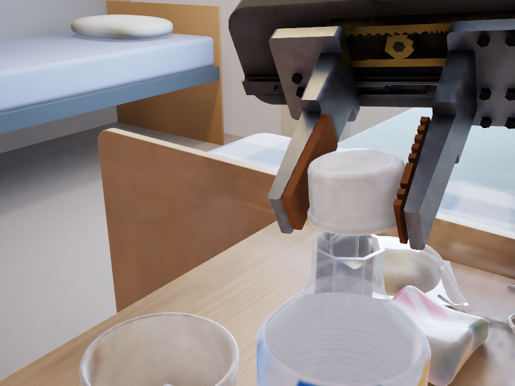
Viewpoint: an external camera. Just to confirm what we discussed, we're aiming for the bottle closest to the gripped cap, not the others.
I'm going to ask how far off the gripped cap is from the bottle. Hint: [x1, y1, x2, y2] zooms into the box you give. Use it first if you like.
[250, 150, 480, 380]
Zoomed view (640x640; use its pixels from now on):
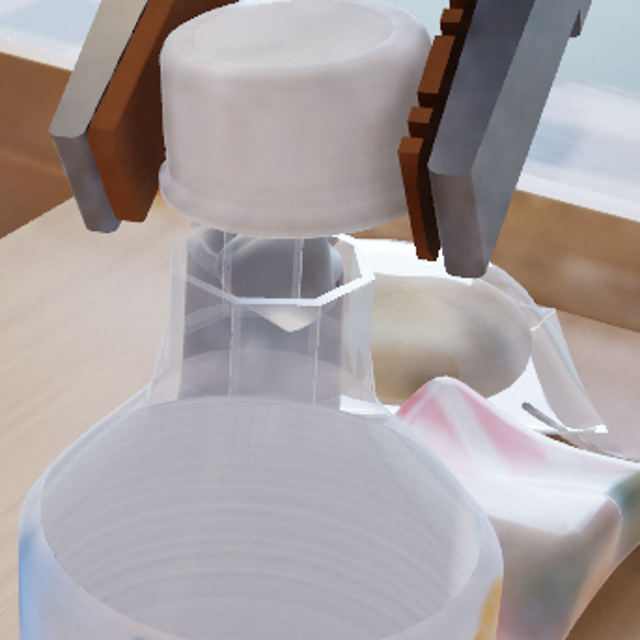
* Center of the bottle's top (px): [270, 258]
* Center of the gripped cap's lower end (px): [301, 180]
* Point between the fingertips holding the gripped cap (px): [261, 198]
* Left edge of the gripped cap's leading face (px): [160, 185]
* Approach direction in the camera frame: [0.01, 0.93, 0.37]
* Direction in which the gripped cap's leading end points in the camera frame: [0.12, 0.93, 0.36]
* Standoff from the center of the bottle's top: 1.43 cm
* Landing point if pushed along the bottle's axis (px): [294, 298]
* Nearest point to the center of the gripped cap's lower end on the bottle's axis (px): [276, 144]
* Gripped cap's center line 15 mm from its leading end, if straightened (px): [308, 48]
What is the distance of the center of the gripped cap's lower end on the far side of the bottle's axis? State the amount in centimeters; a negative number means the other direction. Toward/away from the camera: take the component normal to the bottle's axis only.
-0.98
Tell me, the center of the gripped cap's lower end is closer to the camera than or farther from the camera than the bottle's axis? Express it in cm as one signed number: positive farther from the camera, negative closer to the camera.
-0.98
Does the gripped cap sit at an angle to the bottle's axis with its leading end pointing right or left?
Right
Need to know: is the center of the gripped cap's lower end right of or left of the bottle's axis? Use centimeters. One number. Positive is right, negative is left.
0.29
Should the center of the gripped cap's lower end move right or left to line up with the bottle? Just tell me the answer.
Left
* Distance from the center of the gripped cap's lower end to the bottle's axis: 1.03 cm
